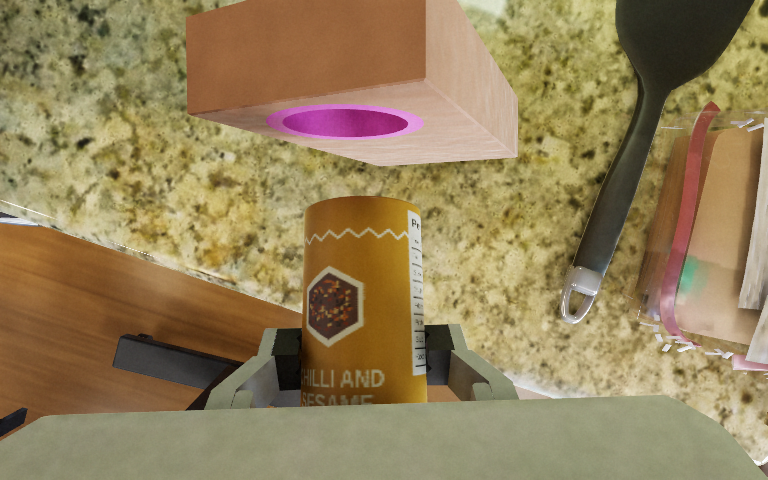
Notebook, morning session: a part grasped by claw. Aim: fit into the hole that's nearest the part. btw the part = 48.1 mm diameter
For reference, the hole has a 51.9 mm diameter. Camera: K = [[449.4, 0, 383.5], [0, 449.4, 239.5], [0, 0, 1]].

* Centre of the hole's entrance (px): (346, 125)
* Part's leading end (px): (362, 213)
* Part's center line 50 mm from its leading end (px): (363, 334)
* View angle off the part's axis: 74°
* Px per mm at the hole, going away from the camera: 0.5
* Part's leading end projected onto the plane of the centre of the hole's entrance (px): (362, 124)
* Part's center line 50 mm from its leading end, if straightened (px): (363, 331)

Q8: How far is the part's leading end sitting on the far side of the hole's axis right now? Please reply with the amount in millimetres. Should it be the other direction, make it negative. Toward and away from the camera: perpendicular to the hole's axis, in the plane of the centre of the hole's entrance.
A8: -1

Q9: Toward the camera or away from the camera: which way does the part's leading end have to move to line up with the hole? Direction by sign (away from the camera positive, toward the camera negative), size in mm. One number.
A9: +1

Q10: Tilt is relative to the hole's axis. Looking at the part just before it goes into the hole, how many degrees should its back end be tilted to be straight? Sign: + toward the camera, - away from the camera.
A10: -15°
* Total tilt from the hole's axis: 15°
